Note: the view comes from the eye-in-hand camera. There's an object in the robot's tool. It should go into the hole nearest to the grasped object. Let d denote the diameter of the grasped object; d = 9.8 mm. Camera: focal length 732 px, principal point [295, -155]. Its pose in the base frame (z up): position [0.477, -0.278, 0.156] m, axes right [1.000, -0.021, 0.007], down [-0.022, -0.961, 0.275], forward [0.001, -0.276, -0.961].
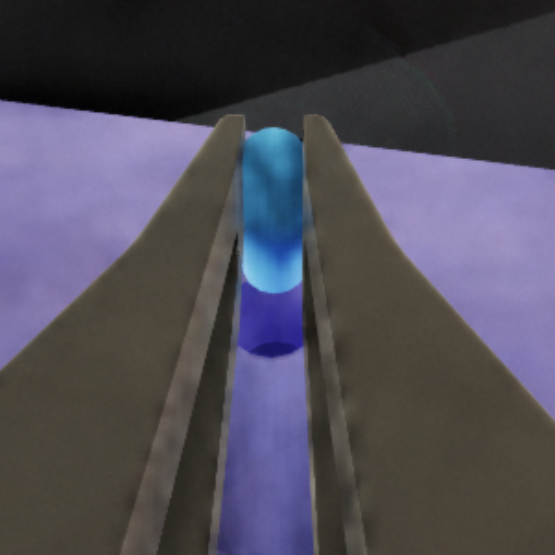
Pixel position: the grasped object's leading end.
[275, 268]

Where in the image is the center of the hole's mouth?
[272, 312]

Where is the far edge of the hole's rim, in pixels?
[271, 272]

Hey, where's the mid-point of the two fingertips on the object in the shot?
[274, 150]

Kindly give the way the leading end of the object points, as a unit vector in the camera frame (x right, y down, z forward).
[0.01, 0.91, 0.42]

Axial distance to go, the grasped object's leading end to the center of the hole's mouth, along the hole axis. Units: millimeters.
12.7 mm

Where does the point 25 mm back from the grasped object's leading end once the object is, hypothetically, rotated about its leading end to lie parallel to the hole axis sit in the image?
[270, 126]

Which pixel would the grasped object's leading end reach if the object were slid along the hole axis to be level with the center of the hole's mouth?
[277, 334]

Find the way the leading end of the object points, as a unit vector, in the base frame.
[-0.01, -0.99, -0.15]

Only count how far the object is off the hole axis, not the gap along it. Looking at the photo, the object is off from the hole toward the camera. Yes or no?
Yes

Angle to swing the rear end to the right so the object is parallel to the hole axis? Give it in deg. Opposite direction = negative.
0

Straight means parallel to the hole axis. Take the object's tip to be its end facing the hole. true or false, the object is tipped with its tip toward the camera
false

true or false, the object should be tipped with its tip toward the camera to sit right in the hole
true

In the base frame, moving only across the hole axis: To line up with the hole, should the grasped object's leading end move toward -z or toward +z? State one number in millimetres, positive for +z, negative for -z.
-3.9

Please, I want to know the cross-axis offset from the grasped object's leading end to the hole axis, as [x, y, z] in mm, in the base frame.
[-0.9, 0.0, -3.9]

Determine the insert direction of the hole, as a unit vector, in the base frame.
[0.00, -1.00, 0.00]

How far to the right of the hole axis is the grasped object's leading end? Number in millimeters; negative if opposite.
0.7

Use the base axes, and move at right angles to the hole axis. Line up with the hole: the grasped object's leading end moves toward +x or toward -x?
-x

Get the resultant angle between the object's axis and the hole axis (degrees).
9°
